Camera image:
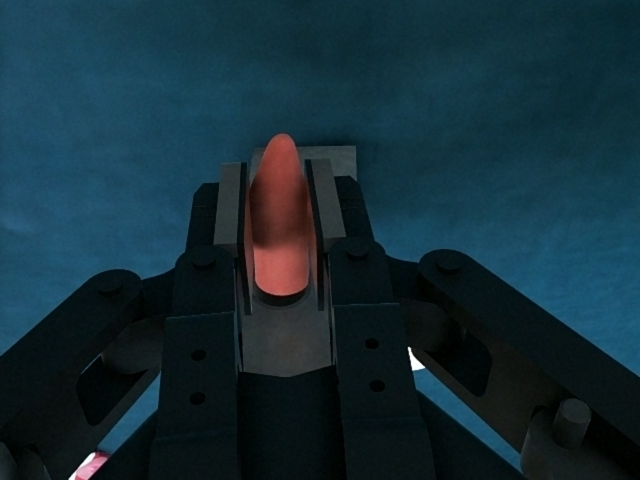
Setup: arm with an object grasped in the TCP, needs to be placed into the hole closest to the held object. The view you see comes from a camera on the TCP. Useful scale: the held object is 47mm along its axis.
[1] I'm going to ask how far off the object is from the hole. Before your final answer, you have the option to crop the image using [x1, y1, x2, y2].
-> [70, 0, 460, 390]
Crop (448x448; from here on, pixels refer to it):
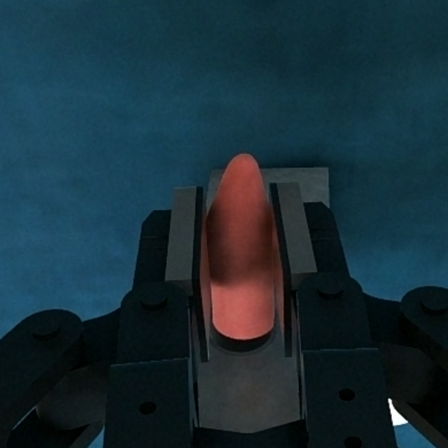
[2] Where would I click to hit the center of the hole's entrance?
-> [240, 324]
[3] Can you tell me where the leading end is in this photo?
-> [244, 318]
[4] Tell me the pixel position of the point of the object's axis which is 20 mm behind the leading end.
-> [241, 253]
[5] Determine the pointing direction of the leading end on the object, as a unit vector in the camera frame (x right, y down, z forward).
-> [-0.01, 0.79, 0.61]
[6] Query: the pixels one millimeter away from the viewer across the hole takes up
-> 2.9
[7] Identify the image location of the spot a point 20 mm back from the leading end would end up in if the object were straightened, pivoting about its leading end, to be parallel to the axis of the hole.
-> [235, 267]
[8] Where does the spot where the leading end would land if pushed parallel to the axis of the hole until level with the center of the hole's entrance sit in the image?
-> [251, 359]
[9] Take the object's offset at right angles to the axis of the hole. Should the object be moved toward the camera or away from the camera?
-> away from the camera
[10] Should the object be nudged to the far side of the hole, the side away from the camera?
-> Yes
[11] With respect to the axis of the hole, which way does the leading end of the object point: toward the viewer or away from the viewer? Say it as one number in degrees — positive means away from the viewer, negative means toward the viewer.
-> -12
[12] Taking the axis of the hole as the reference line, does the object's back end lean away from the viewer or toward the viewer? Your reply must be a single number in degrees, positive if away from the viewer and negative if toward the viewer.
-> 12
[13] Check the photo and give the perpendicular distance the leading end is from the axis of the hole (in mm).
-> 12
